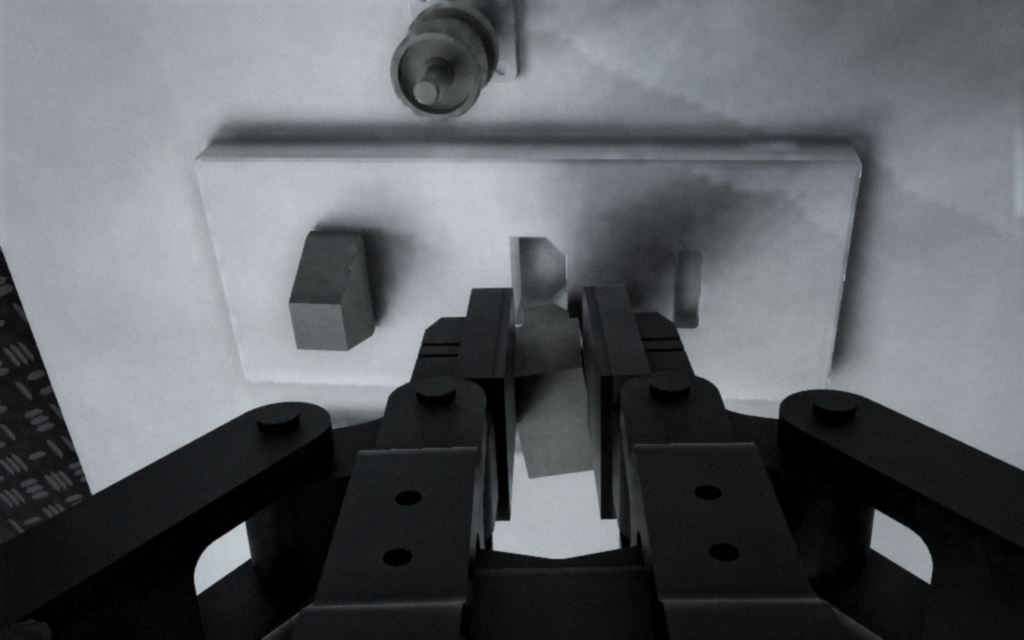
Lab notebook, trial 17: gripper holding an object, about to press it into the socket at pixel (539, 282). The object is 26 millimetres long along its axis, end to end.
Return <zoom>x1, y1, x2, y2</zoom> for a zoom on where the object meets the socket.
<zoom>430, 160, 740, 470</zoom>
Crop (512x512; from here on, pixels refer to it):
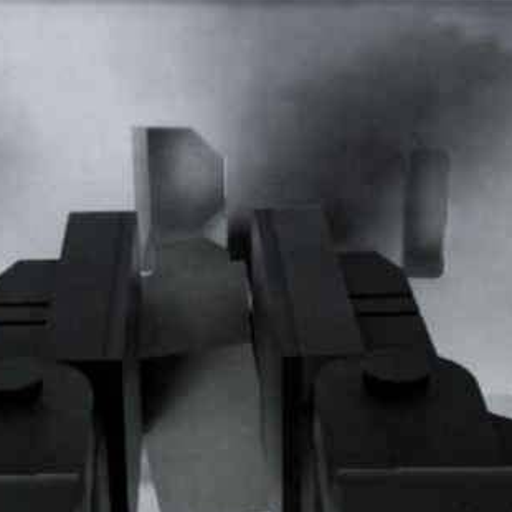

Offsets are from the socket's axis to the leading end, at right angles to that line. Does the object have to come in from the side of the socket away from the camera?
Yes

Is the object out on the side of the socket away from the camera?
Yes

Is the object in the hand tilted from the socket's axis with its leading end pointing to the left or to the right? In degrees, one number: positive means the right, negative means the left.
-6

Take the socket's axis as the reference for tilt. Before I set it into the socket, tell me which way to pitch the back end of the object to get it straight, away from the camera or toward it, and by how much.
Away from the camera by 3°

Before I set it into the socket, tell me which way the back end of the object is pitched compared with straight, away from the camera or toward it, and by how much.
Toward the camera by 3°
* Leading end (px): (200, 301)
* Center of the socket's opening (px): (180, 202)
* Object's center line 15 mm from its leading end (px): (203, 376)
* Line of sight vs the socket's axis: 30 degrees
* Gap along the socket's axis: 3.1 mm
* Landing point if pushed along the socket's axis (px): (203, 287)
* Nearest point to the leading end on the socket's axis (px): (177, 216)
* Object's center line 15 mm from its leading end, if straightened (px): (187, 379)
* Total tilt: 7 degrees
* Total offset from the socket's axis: 11.4 mm
